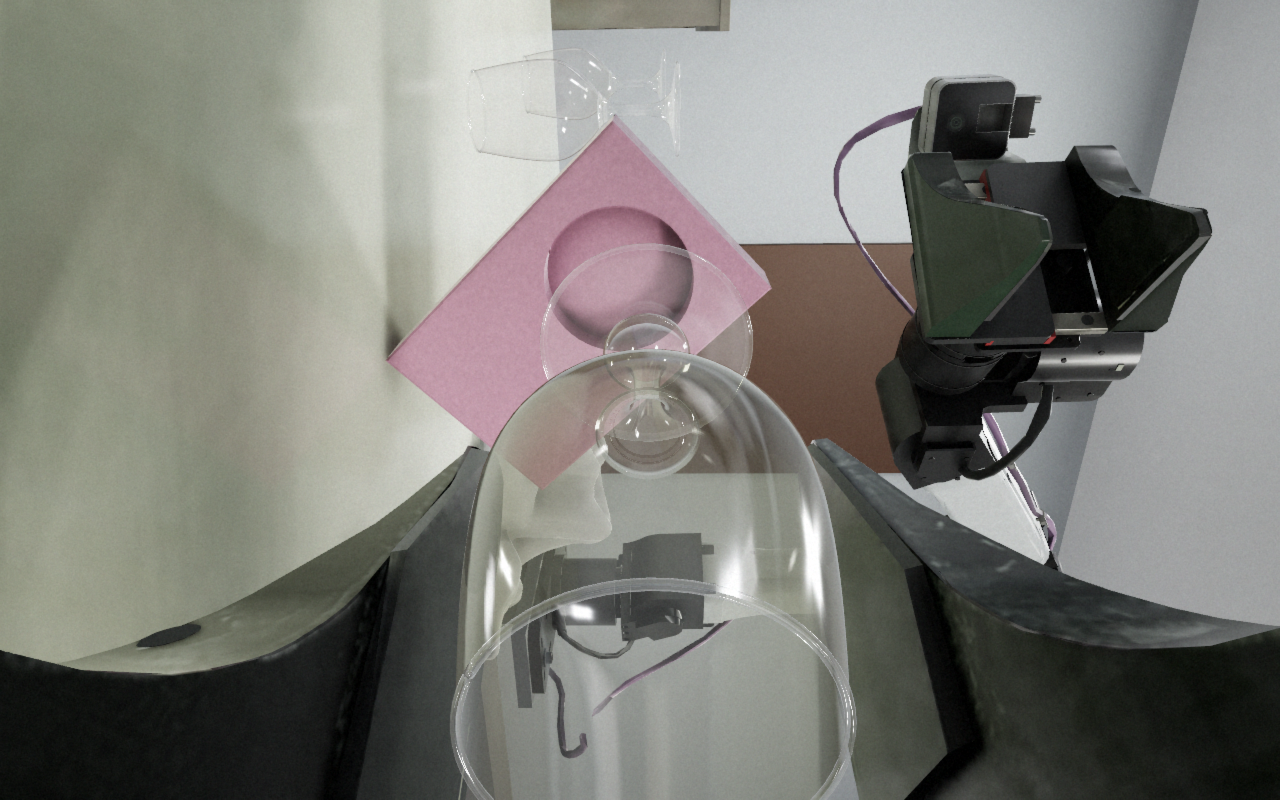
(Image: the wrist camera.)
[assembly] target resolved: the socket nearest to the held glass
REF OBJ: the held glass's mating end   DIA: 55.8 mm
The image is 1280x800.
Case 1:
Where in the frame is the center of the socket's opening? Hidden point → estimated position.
(618, 281)
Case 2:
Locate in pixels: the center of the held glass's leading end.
(646, 346)
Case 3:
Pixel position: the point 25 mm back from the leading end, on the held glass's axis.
(646, 387)
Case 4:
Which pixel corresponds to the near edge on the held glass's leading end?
(656, 242)
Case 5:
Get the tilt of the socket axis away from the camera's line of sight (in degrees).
17
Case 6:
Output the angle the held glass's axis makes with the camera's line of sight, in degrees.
23
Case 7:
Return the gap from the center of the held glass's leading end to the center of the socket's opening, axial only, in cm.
9.67
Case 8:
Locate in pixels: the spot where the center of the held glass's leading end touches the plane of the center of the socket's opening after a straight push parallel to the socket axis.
(649, 250)
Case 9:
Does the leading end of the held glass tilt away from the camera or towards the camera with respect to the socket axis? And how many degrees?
1° towards
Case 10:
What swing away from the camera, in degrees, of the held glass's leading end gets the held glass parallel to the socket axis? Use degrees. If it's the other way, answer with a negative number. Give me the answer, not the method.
+1
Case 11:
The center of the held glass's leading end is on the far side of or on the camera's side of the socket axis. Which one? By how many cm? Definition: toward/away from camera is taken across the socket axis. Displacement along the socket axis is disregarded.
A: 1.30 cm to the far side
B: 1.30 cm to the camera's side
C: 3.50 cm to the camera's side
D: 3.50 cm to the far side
B
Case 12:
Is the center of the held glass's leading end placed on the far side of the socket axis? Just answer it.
No
